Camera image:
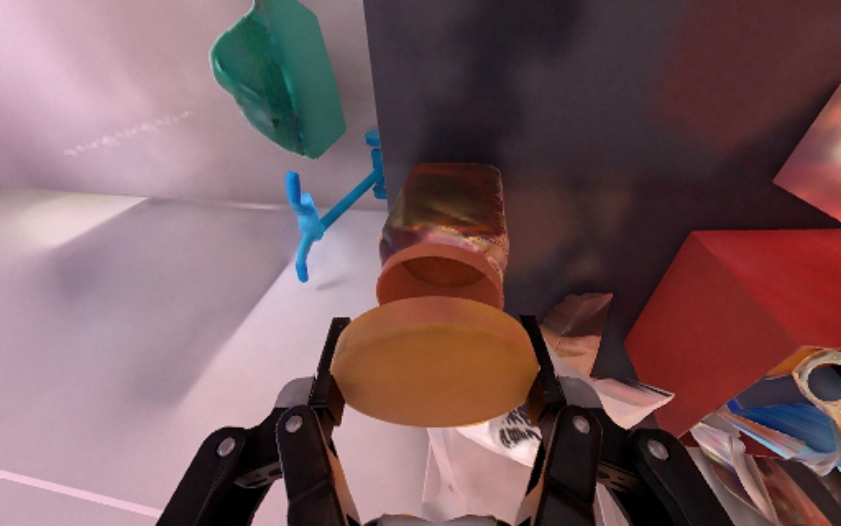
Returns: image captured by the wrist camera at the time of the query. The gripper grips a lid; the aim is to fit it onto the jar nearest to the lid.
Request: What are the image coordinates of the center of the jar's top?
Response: (437, 303)
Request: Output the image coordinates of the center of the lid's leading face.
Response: (433, 362)
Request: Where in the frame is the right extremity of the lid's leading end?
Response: (527, 365)
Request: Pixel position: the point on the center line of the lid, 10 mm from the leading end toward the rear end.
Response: (433, 385)
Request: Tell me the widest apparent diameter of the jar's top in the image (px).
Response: 130 px
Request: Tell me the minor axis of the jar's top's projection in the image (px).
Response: 84 px
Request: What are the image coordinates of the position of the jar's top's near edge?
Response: (444, 254)
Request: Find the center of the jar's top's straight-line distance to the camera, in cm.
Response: 16.3 cm
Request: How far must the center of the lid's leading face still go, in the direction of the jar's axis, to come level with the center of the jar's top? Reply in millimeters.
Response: 46.5 mm
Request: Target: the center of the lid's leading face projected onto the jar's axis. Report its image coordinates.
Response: (425, 380)
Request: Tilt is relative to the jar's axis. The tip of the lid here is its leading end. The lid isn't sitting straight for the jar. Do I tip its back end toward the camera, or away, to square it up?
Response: Away
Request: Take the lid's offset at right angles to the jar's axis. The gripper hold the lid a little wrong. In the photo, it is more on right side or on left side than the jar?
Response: Right side
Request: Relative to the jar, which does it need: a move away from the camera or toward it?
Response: away
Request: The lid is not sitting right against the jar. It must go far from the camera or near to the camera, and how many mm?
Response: Far from the camera, by 18.2 mm.
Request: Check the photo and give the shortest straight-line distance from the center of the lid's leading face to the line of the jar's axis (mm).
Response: 18.3 mm
